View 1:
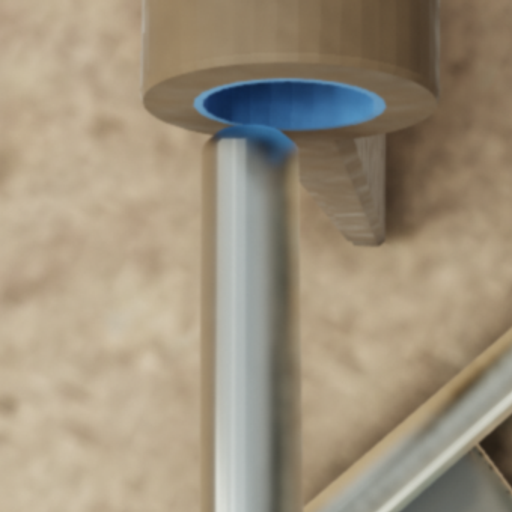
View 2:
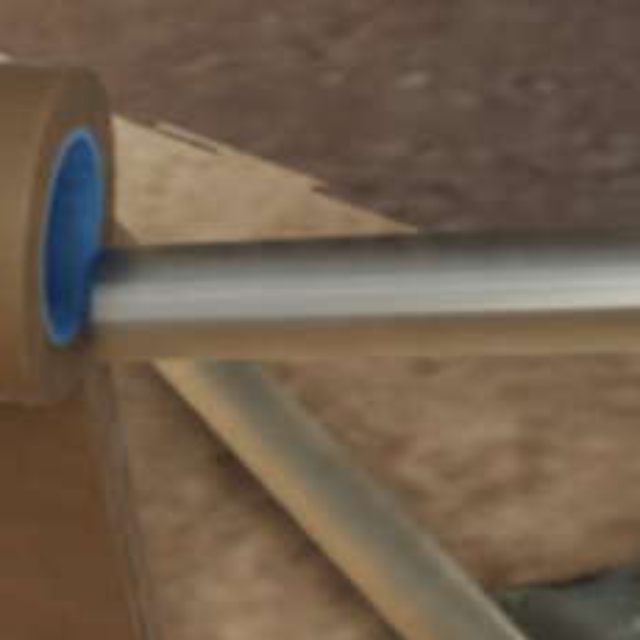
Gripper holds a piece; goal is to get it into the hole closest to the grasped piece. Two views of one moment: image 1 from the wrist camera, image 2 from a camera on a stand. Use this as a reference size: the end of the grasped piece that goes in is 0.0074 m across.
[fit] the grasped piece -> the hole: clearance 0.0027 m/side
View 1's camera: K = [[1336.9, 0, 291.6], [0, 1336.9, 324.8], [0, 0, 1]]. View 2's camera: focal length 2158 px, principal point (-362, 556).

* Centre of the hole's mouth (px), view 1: (289, 106)
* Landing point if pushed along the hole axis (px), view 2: (64, 303)
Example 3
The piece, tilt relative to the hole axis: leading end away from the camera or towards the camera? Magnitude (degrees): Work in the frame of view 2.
Away, 4°
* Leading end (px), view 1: (249, 138)
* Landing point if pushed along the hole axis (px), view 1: (249, 117)
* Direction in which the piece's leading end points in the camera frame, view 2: [-0.86, -0.03, 0.51]
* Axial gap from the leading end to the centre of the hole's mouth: 2 mm
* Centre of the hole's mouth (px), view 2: (72, 236)
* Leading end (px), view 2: (89, 305)
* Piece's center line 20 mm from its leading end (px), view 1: (251, 396)
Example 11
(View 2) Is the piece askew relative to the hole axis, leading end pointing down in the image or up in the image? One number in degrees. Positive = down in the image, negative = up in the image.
6
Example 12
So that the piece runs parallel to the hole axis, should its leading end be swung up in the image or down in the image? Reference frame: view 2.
Up
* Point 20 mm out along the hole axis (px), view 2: (392, 259)
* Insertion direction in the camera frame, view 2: [-0.90, -0.13, 0.42]
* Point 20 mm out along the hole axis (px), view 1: (287, 376)
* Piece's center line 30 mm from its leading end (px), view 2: (588, 288)
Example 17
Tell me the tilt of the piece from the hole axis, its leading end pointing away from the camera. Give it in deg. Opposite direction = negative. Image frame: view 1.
8
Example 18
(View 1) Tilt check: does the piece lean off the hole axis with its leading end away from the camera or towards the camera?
Away
